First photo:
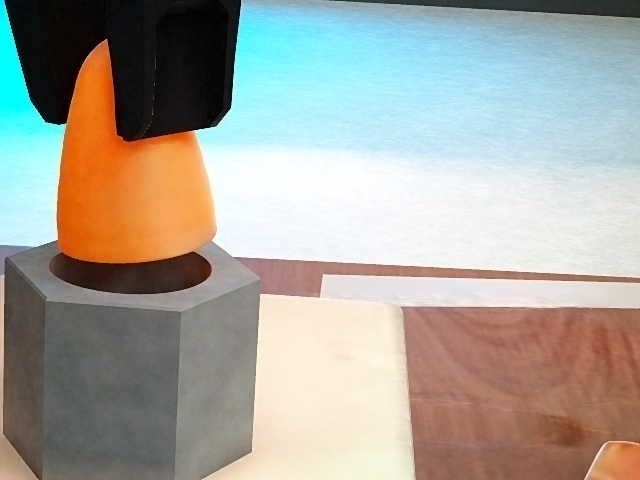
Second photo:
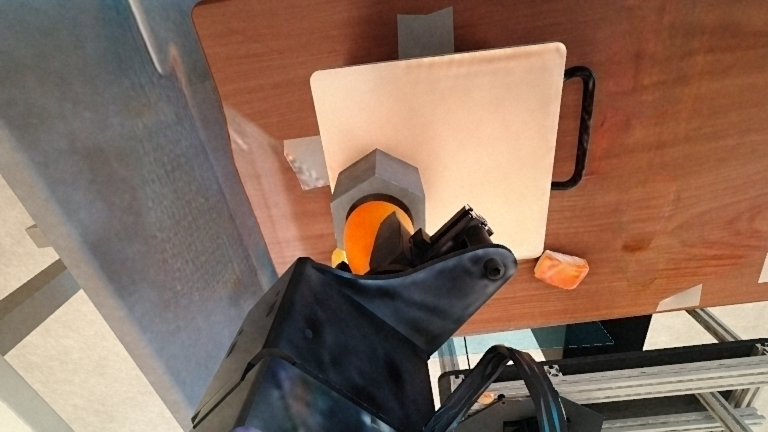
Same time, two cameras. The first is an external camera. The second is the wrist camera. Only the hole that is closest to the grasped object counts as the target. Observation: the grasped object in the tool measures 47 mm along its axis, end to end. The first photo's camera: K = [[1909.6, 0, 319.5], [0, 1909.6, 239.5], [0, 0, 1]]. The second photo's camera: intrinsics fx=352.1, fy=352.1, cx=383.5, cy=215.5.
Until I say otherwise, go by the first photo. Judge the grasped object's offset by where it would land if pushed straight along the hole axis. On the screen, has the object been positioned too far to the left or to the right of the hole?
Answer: It has been positioned too far to the right.
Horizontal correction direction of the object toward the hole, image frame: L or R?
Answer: L
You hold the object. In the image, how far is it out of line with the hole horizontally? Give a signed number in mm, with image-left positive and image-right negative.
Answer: -1.4 mm
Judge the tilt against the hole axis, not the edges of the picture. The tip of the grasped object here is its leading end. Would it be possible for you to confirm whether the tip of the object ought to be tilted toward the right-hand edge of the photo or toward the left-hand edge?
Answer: It ought to be tilted toward the left-hand edge.
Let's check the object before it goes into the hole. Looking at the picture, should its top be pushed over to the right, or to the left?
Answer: Right
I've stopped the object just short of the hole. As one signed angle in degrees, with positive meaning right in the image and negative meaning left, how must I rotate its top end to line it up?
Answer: 7.1°
